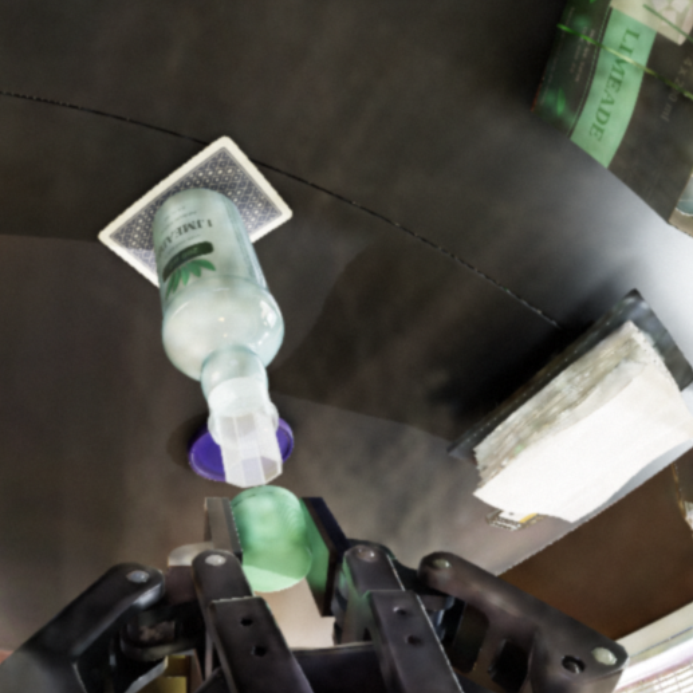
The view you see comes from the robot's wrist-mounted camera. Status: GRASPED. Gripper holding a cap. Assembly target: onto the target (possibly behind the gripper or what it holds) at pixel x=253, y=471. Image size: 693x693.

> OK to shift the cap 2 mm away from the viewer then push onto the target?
Not yet. That move goes the wrong way. Swing the cap's tail end 18° away from the viewer, pivoting on its leading end. Shift the cap 2 mm toward the viewer. Then slide it straight on.
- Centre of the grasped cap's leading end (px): (262, 514)
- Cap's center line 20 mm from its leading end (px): (271, 561)
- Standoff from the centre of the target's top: 15 mm
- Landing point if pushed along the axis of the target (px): (254, 474)
